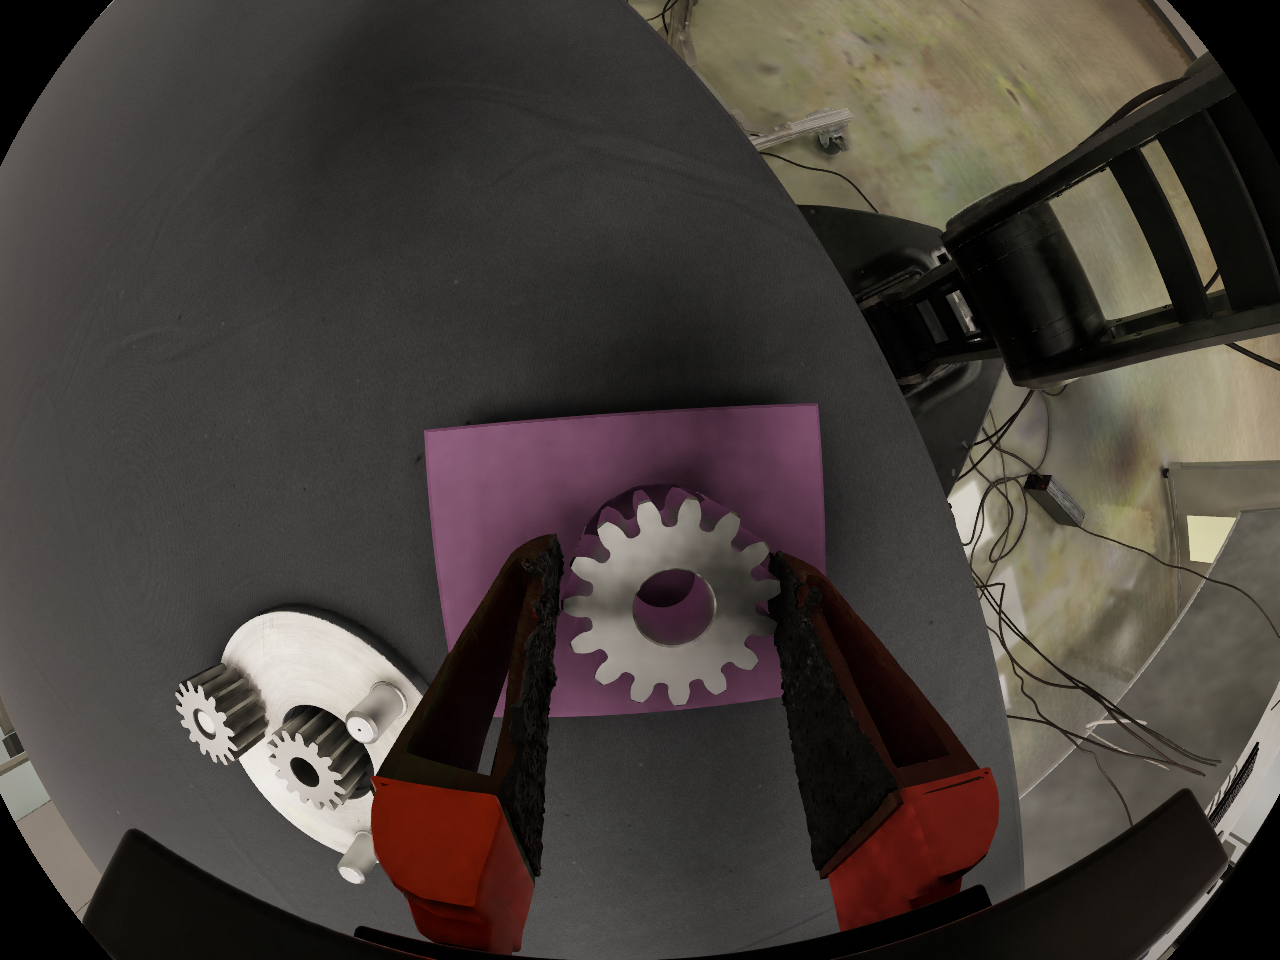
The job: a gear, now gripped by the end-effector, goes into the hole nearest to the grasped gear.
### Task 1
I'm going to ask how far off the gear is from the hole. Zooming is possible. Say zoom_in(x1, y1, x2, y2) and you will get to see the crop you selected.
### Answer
zoom_in(510, 380, 820, 690)
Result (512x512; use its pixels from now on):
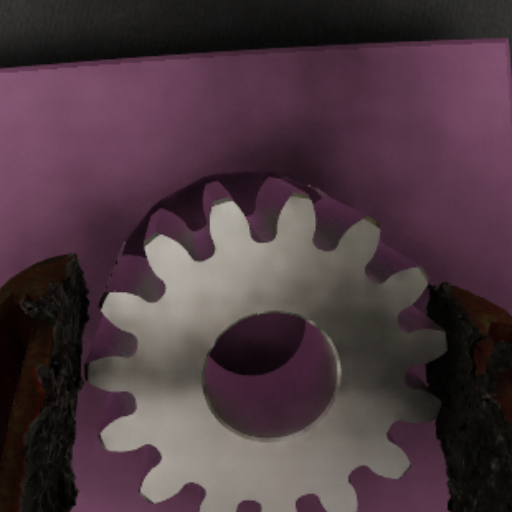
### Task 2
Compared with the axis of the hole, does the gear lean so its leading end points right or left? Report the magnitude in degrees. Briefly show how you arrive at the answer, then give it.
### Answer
Leading end at x=252, y=324
20 mm back along its center line: x=267, y=365
If it were straight, that would be at x=264, y=362
The difference has a component of 2.5 px right
At about 8.39 px/mm, that's 2.5 / 8.39 = 0.3 mm
Its rear end leans asin(0.3 / 20) = 1° that way, so its leading end points left
So: Left, 1°
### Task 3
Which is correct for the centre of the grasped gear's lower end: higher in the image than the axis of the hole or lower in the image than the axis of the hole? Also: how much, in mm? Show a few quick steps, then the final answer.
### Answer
Leading end at x=252, y=324, hole at x=247, y=310
Gap along the axis ≈ 19.7 mm
Pushed straight in, it lands at x=243, y=297
Its miss has a component of 13.1 px up in the image
Scale that way ≈ 5.84 px/mm
Offset = 13.1 / 5.84 = 2.2 mm
So: Higher, 2.2 mm
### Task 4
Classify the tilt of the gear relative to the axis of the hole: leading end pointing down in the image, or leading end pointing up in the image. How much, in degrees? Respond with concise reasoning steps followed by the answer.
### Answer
Leading end at x=252, y=324
20 mm back along its center line: x=267, y=365
If it were straight, that would be at x=264, y=362
The difference has a component of 3.3 px down in the image
At about 8.02 px/mm, that's 3.3 / 8.02 = 0.4 mm
Its rear end leans asin(0.4 / 20) = 1° that way, so its leading end points up in the image
So: Up, 1°
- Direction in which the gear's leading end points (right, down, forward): [-0.05, -0.05, 1.00]
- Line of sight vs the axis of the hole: 13°
